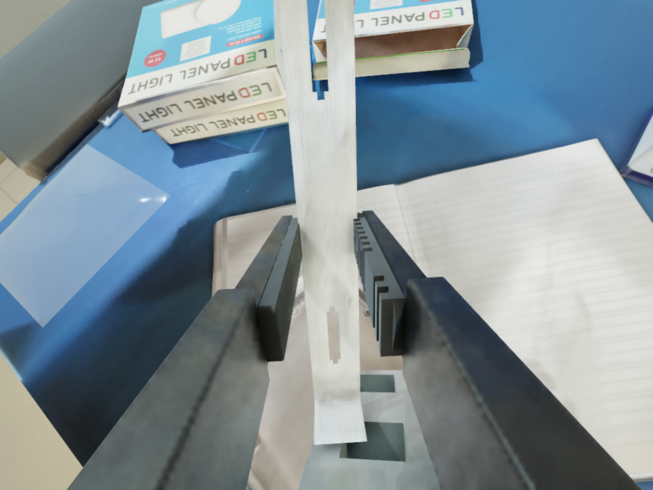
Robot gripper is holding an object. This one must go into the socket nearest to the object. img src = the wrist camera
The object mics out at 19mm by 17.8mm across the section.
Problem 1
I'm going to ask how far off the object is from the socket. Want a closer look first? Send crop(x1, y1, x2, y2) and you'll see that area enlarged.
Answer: crop(170, 190, 470, 490)
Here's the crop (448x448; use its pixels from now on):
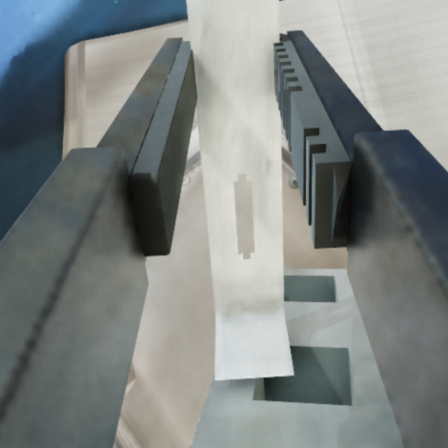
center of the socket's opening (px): (304, 371)
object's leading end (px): (251, 343)
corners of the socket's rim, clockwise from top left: (261, 344), (348, 347), (359, 406), (252, 400)
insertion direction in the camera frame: [0.05, 1.00, -0.07]
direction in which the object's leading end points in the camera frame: [0.05, 0.94, 0.35]
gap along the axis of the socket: 7.5 mm
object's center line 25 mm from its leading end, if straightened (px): (246, 244)
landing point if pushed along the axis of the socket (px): (253, 373)
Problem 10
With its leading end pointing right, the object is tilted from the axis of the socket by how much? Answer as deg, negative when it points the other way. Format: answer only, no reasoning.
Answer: -1
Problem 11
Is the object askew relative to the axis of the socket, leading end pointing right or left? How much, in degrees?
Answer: 1° left
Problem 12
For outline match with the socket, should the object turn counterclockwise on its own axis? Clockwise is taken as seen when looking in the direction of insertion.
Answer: no
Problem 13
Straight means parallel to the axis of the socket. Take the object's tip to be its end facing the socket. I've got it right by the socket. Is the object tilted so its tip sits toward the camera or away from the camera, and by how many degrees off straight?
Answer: Tip away from the camera, 24°
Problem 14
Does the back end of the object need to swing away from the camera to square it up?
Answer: Yes
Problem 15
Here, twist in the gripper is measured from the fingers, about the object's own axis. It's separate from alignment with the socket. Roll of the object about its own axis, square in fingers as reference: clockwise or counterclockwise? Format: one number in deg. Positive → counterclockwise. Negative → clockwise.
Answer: 1
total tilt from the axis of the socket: 24°
